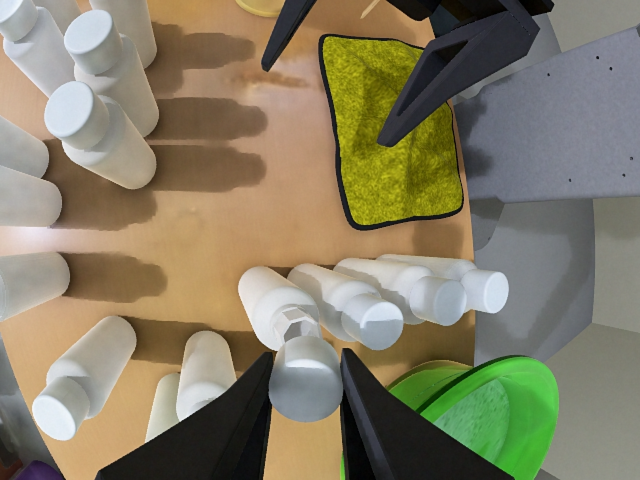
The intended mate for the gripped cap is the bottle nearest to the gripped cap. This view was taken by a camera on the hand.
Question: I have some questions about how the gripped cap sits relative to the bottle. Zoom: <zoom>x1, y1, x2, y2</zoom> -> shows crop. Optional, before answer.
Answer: <zoom>250, 290, 380, 420</zoom>
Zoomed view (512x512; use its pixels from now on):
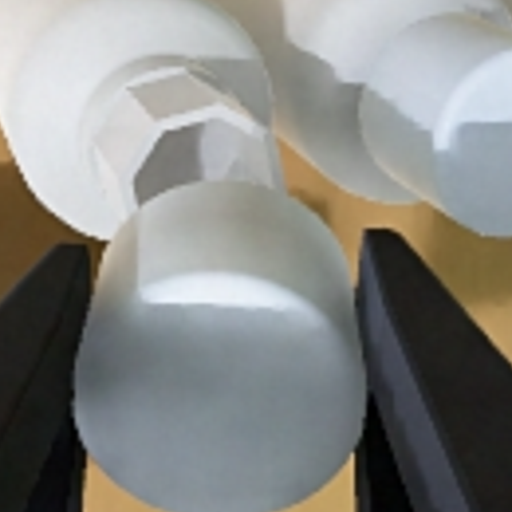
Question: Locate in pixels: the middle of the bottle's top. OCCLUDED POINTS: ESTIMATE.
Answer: (205, 187)
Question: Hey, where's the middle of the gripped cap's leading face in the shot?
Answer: (224, 295)
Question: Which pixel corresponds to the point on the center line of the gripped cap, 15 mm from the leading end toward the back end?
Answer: (220, 366)
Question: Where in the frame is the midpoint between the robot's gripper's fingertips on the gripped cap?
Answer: (224, 286)
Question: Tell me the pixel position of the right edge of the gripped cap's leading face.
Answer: (352, 294)
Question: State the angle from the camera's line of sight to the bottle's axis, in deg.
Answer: 25
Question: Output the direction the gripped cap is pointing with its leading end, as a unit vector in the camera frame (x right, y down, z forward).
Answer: [-0.01, -0.05, 1.00]
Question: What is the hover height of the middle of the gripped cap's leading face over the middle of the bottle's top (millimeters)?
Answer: 19.4
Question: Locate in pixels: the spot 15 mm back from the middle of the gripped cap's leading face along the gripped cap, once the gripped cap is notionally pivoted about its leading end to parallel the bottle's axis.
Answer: (274, 359)
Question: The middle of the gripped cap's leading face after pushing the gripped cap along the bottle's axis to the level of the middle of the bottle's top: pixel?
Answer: (175, 228)
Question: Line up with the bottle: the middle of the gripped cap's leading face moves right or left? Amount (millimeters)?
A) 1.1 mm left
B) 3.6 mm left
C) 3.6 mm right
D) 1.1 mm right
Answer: C
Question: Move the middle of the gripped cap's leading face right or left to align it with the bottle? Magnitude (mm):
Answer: 3.6 mm right
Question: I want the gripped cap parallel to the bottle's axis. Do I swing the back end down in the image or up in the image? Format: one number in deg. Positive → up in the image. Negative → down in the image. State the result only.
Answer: 1
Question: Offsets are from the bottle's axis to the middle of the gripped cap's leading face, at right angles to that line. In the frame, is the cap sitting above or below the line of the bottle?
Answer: Below
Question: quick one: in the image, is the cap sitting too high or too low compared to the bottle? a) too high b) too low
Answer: b
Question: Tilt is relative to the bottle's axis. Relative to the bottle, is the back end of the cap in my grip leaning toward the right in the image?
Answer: No
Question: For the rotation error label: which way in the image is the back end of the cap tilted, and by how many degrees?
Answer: Left, 18°
